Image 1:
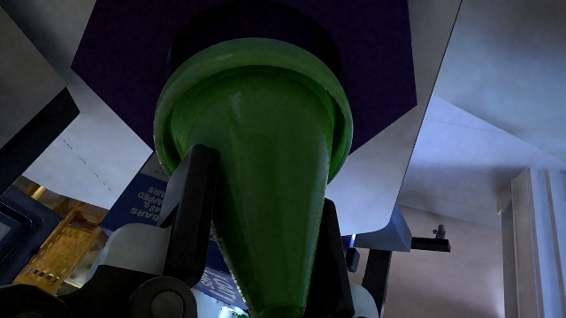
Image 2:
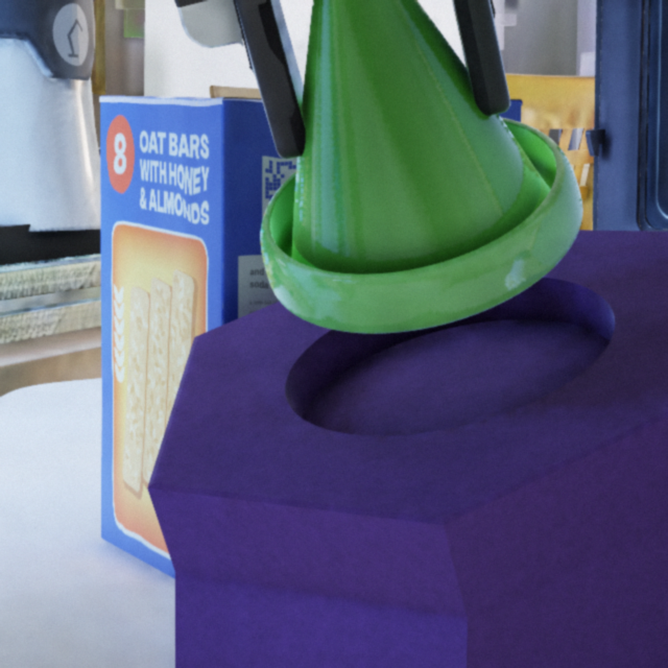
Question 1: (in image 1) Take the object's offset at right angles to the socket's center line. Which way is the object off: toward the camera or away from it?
Toward the camera, 1.4 mm.

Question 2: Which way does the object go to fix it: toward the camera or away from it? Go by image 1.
Away from the camera, 1.4 mm.

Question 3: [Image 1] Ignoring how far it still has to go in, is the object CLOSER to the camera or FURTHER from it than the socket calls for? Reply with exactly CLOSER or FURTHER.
CLOSER

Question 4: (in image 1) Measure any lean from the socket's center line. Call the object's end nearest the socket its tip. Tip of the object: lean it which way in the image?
Right

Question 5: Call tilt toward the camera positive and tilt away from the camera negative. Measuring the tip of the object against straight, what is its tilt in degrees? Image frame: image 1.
-8°
